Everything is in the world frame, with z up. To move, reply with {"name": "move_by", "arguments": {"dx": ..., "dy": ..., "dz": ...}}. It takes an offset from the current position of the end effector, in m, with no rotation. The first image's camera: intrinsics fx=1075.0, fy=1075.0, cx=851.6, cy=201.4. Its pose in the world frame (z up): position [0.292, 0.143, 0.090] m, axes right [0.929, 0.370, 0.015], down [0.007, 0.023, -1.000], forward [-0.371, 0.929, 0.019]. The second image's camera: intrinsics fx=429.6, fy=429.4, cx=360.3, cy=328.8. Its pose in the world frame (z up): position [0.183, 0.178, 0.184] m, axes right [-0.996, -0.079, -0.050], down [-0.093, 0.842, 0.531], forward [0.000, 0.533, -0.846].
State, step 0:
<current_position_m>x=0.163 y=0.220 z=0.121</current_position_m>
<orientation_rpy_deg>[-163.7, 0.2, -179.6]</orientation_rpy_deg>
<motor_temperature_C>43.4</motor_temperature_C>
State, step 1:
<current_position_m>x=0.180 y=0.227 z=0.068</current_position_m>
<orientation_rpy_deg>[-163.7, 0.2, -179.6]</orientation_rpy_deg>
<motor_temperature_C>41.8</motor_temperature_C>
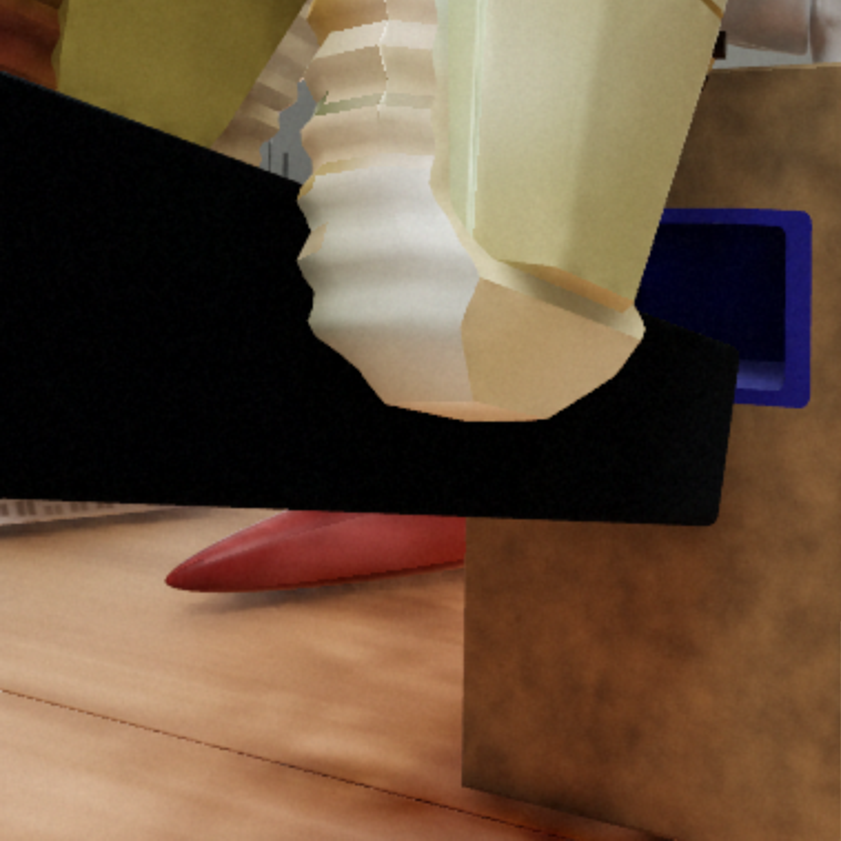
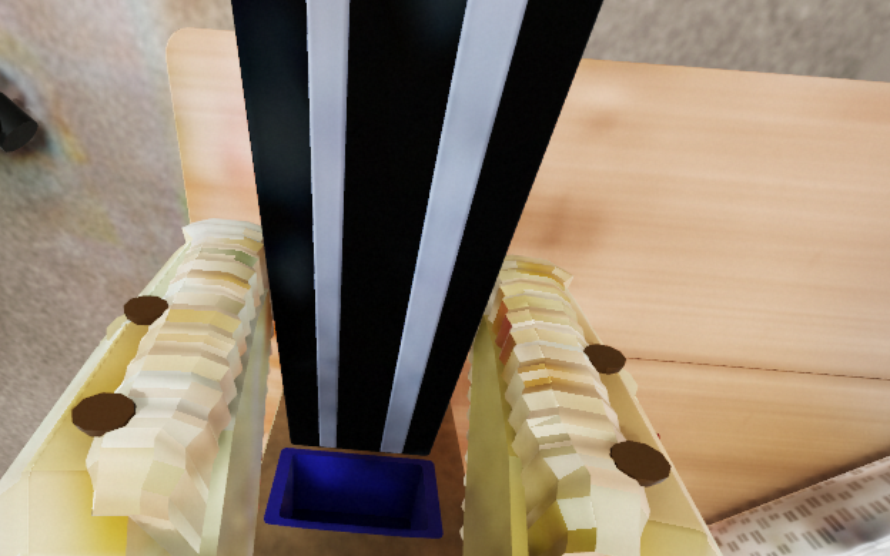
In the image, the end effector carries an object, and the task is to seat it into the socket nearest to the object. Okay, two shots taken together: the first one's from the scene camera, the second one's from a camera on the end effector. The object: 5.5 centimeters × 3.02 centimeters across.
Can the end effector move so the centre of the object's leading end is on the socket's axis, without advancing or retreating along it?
{"name": "move_by", "arguments": {"dx": 0.000, "dy": 0.000, "dz": 0.020}}
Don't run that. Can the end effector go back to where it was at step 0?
{"name": "move_by", "arguments": {"dx": -0.017, "dy": -0.007, "dz": 0.053}}
